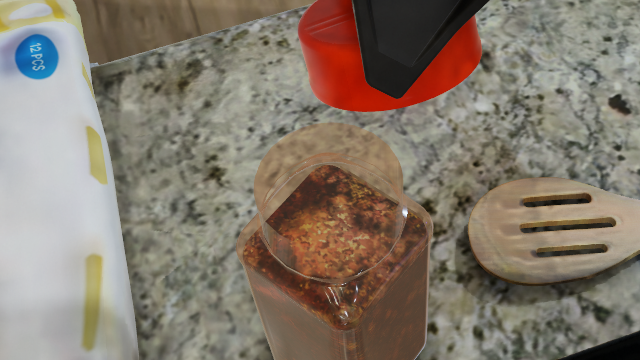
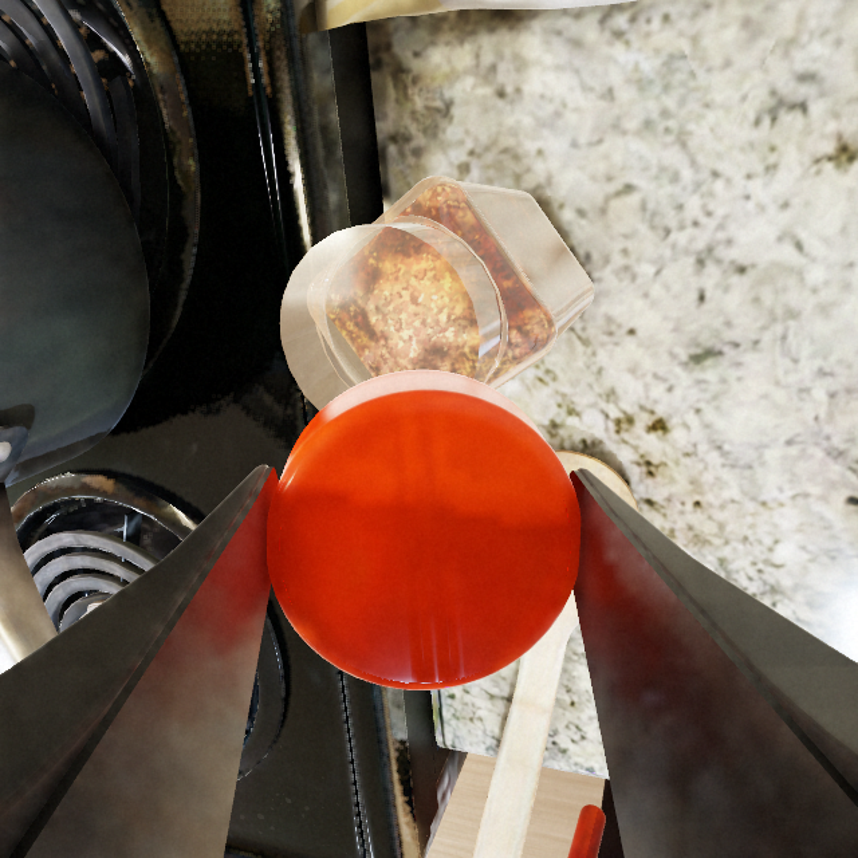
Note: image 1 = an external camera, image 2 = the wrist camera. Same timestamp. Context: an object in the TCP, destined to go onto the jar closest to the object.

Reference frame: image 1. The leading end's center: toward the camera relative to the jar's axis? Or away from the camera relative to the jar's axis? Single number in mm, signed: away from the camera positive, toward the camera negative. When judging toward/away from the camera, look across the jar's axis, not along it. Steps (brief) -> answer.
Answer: Image 1: leading end at (394, 65), jar at (328, 181)
Image 2: leading end at (420, 508), jar at (374, 337)
Let g be the gap along the axis, d the offset away from image 1's camera, and s the offset to the right in image 1
s ≈ 24.6 mm
In image 1 it looks 35.2 mm out along the axis: 0.55 g + 0.83 d - 0.06 s = 35.2
In image 2 it looks 4.4 mm out along the axis: 0.44 g - 0.74 d + 0.51 s = 4.4
Solving: g = 26.4 mm, d = 26.7 mm
Final answer: 26.7
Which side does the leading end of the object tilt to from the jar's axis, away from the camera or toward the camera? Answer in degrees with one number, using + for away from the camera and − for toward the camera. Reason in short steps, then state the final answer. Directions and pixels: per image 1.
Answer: Leading end at (394, 65)
10 mm back along its center line: (388, 38)
If it were straight, that would be at (394, 44)
The difference has a component of 8.6 px away from the camera
At about 2.34 px/mm, that's 8.6 / 2.34 = 3.7 mm
Its tail end leans asin(3.7 / 10) = 22° that way, so its leading end points toward the camera
Final answer: -22
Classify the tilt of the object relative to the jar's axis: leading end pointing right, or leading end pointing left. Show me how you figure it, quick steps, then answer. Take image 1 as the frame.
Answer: Leading end at (394, 65)
10 mm back along its center line: (388, 38)
If it were straight, that would be at (394, 44)
The difference has a component of 5.0 px left
At about 3.13 px/mm, that's 5.0 / 3.13 = 1.6 mm
Its tail end leans asin(1.6 / 10) = 9° that way, so its leading end points right
Final answer: right
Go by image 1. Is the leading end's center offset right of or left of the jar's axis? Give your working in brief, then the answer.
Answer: Leading end at (394, 65), jar at (328, 181)
Gap along the axis ≈ 26.3 mm
Pushed straight on, it lands at (395, 114)
Its miss has a component of 71.0 px right
Scale that way ≈ 2.89 px/mm
Offset = 71.0 / 2.89 = 24.6 mm
Final answer: right
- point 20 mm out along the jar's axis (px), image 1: (323, 147)
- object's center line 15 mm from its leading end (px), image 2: (424, 536)
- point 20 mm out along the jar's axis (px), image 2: (335, 353)
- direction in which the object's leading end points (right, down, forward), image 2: [-0.06, -0.22, 0.97]
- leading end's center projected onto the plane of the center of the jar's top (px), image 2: (459, 465)
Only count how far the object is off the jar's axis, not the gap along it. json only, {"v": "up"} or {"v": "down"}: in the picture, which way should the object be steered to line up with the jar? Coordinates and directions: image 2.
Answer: {"v": "up"}
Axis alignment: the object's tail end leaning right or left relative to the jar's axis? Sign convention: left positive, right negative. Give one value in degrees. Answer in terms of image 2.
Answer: -23
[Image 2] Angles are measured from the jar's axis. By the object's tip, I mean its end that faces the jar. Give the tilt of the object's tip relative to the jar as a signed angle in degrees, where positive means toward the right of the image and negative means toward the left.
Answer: -23°
